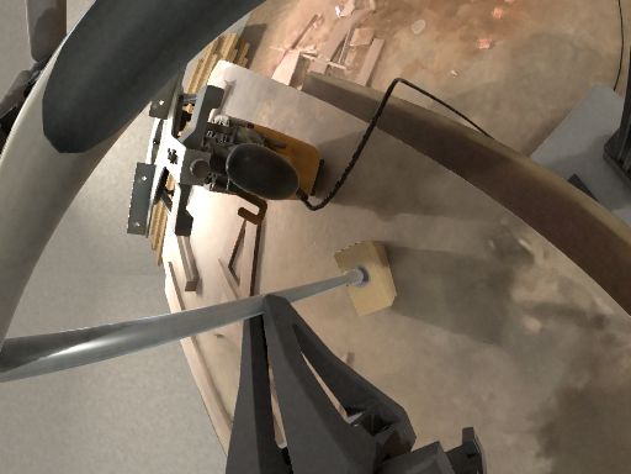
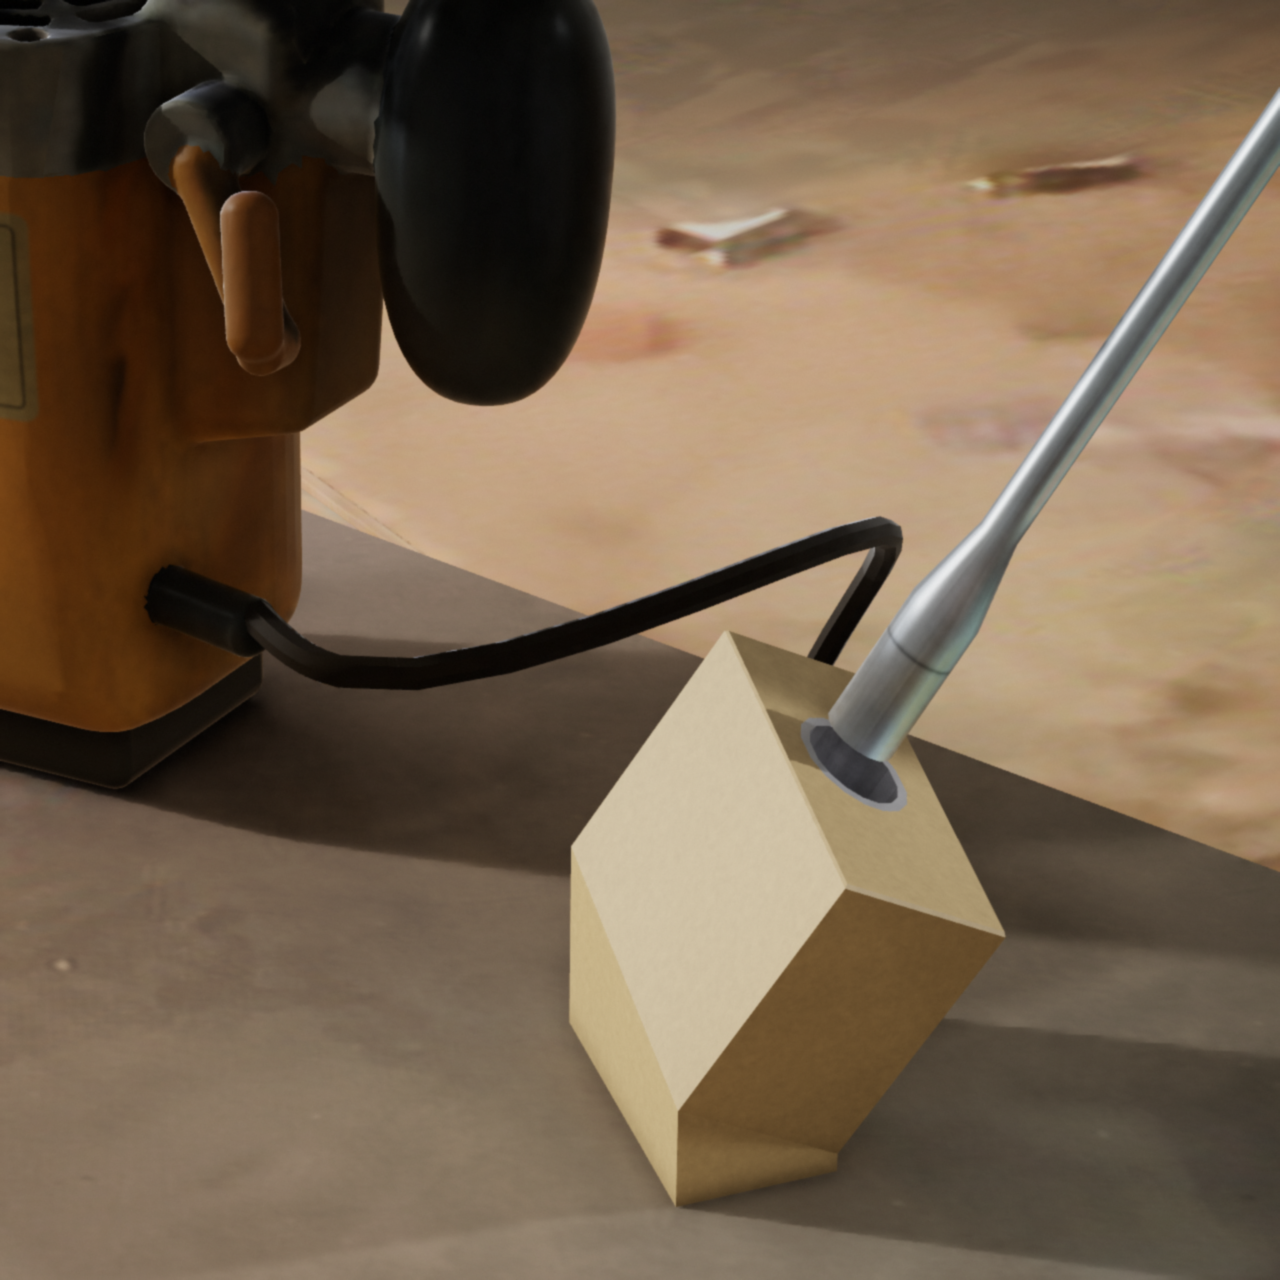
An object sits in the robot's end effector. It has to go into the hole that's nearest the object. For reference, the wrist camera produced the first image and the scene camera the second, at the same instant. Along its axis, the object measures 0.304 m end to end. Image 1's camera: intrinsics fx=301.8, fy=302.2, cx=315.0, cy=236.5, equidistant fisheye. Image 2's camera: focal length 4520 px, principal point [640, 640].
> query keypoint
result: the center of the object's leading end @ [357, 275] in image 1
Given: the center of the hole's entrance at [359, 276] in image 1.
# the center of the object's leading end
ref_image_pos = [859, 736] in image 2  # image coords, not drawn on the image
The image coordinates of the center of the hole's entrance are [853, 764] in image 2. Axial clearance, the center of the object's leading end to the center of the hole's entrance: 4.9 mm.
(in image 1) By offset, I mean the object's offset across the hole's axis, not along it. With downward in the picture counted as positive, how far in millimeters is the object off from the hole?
-1.2 mm

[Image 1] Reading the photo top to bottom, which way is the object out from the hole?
Toward the top

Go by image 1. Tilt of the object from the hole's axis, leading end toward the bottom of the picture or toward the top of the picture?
down

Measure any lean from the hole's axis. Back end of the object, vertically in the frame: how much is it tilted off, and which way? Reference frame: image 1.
4°, up

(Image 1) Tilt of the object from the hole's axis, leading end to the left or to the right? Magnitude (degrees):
2 degrees right

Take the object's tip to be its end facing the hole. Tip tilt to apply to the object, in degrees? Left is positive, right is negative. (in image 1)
+2°

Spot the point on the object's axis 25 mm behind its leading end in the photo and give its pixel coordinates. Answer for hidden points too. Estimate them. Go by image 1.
[351, 276]

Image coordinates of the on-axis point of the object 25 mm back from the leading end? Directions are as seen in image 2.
[930, 629]

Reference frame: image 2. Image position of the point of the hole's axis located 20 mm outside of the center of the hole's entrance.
[913, 684]

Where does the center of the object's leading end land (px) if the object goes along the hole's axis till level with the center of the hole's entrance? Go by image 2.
[844, 755]

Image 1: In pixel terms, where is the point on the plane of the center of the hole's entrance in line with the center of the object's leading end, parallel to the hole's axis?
[357, 275]
